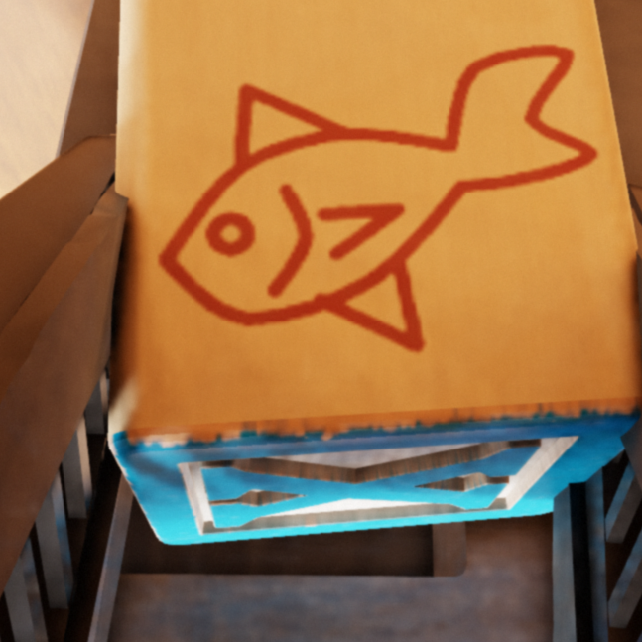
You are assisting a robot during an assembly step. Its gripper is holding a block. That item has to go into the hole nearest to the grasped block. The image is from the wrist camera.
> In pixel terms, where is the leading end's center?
(352, 341)
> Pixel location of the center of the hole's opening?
(281, 395)
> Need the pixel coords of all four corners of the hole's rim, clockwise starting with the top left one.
(118, 237), (453, 258), (467, 576), (59, 572)
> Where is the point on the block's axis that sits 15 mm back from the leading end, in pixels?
(365, 270)
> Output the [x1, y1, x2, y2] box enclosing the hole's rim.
[59, 237, 467, 576]
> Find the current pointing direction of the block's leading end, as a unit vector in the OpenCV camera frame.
[-0.18, 0.42, 0.89]
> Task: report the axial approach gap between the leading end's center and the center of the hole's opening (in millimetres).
9.8 mm
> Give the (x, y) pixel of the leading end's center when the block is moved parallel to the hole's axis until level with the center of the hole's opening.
(342, 400)
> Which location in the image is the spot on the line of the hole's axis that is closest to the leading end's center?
(286, 336)
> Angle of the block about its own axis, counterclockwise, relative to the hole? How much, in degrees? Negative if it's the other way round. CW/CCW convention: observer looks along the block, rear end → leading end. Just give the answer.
+5
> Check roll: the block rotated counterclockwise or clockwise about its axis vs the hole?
Counterclockwise
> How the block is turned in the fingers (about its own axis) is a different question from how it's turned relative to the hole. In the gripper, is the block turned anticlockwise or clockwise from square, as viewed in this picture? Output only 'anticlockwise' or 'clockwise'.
anticlockwise
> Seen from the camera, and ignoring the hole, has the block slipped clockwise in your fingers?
No
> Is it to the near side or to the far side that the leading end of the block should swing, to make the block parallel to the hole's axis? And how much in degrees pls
Near side, 12°
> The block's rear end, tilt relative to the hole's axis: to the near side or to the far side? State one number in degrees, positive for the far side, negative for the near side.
-12
